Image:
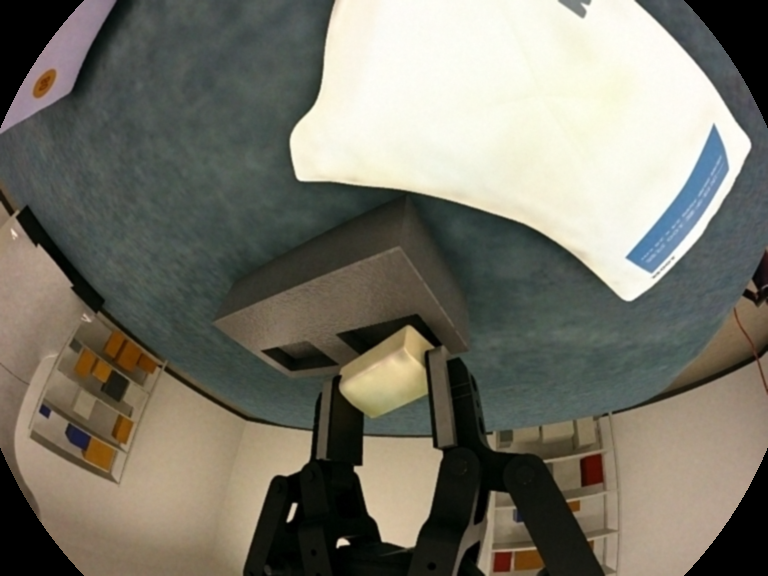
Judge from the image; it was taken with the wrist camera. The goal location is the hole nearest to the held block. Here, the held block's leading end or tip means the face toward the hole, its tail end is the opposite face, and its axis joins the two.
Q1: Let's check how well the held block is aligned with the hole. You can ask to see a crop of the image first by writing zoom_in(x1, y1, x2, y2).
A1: zoom_in(300, 200, 520, 420)
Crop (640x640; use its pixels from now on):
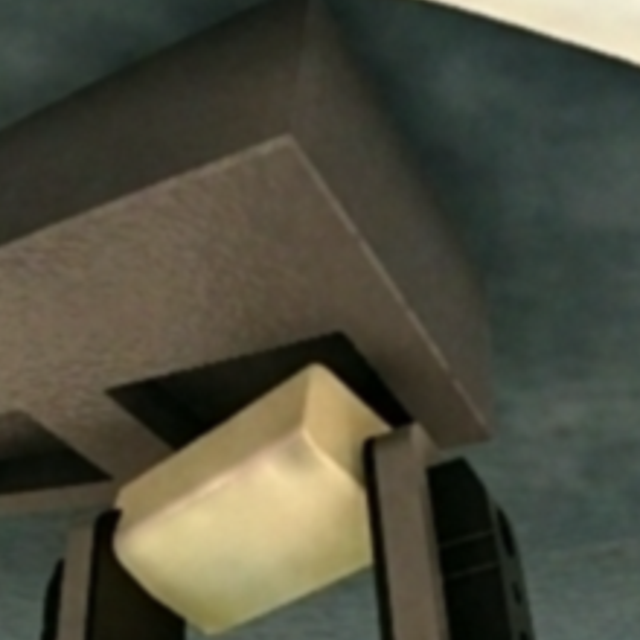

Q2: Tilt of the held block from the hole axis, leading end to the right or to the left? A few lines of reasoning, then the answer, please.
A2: Leading end at [268, 472]
10 mm back along its center line: [259, 521]
If it were straight, that would be at [260, 532]
The difference has a component of 3.0 px to the left
At about 6.97 px/mm, that's 3.0 / 6.97 = 0.4 mm
Its tail end leans asin(0.4 / 10) = 2° that way, so its leading end points to the right
Answer: Right

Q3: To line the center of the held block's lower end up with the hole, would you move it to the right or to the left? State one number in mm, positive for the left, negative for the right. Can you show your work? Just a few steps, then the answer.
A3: Leading end at [268, 472], hole at [258, 409]
Gap along the axis ≈ 11.3 mm
Pushed straight in, it lands at [276, 409]
Its miss has a component of 18.0 px to the right
Scale that way ≈ 6.31 px/mm
Offset = 18.0 / 6.31 = 2.9 mm
Answer: 2.9

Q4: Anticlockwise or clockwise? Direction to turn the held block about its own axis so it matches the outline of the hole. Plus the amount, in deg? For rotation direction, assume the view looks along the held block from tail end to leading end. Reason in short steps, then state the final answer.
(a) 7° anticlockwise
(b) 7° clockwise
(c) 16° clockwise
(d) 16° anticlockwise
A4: Across its leading end, its midline runs from [211, 425] to [321, 515]
Matched to the hole, that would run from [229, 416] to [304, 522]
So it's rolled about 16° anticlockwise
Answer: c

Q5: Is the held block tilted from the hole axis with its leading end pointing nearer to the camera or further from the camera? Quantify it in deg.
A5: Further, 18°

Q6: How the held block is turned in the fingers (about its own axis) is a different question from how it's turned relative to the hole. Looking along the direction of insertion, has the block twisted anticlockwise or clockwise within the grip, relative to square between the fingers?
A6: anticlockwise
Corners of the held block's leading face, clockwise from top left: [124, 481], [315, 355], [426, 458], [231, 562]
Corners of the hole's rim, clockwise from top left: [100, 389], [342, 330], [418, 426], [195, 467]
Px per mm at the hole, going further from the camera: 3.2
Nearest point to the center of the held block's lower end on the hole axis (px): [249, 472]
